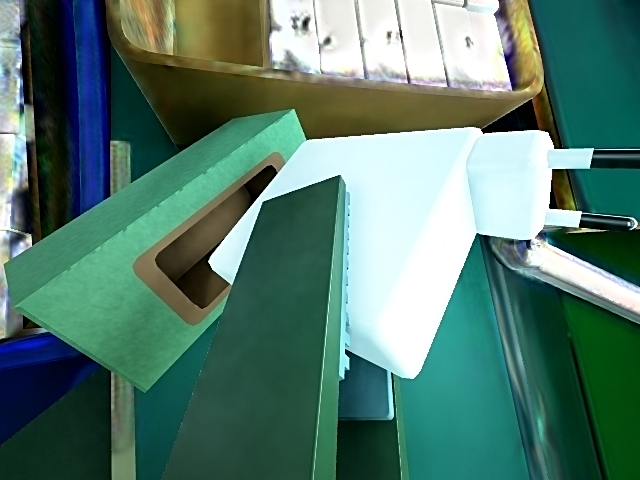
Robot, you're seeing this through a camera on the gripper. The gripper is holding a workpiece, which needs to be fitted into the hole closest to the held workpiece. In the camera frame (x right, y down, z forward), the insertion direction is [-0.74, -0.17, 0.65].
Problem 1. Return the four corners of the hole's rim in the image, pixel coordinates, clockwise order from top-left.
(150, 259), (272, 161), (298, 215), (201, 312)
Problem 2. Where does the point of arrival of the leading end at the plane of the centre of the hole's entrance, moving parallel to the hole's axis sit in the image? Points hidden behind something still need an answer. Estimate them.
(242, 211)
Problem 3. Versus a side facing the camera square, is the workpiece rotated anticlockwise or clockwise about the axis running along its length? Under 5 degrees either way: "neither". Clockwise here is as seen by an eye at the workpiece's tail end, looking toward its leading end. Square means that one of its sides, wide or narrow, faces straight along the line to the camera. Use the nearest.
Clockwise
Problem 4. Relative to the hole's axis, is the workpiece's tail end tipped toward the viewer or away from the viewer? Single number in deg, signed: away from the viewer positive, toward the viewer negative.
0
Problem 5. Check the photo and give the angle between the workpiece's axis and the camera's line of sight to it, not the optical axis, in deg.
40 degrees
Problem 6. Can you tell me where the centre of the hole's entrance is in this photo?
(238, 233)
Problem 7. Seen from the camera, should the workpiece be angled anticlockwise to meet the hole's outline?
No
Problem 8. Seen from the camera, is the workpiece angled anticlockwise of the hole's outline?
Yes
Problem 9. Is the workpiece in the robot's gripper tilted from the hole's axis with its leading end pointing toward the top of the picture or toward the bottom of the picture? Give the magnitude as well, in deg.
Down, 1 degree
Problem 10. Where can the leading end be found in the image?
(278, 218)
